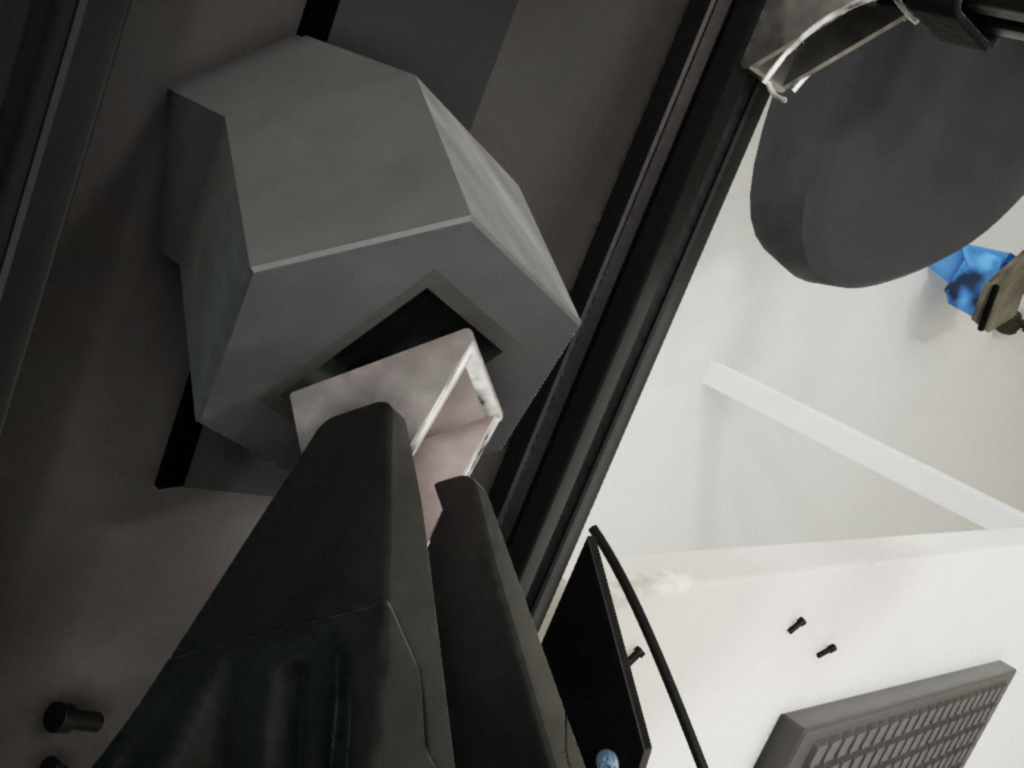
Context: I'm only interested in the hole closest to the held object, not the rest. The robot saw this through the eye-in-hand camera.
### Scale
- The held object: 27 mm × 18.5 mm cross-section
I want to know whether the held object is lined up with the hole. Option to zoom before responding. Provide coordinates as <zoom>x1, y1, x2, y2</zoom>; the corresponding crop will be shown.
<zoom>110, 80, 560, 530</zoom>
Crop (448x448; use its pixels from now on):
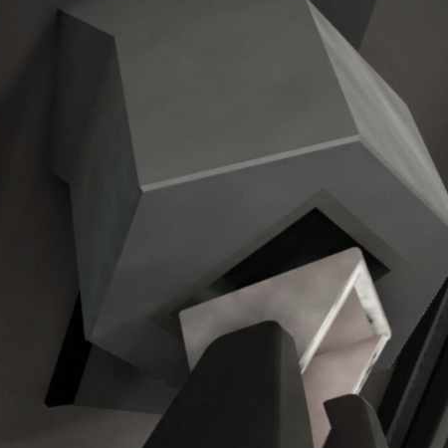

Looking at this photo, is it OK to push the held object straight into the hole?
No. Turn the held object 21.5° counterclockwise, as seen from its back end. Then push it straight in.

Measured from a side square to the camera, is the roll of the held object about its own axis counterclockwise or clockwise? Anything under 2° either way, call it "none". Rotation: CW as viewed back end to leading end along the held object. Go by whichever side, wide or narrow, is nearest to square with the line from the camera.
Counterclockwise

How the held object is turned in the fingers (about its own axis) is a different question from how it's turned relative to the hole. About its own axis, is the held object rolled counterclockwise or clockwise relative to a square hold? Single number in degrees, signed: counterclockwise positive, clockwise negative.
-14.9

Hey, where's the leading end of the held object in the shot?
(288,317)

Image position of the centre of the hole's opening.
(282,291)

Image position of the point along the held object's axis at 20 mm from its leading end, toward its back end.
(319,424)

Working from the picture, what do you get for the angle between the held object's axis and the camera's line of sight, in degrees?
49.0°

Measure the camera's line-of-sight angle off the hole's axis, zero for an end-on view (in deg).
47.4°

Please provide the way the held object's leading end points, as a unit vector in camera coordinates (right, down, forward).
[-0.28, -0.72, 0.64]

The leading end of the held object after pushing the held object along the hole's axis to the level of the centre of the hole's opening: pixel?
(281,292)

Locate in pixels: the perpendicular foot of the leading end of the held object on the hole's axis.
(289,316)

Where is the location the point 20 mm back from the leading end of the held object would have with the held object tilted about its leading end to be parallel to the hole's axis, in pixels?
(317,424)

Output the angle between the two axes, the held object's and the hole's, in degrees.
0.6°
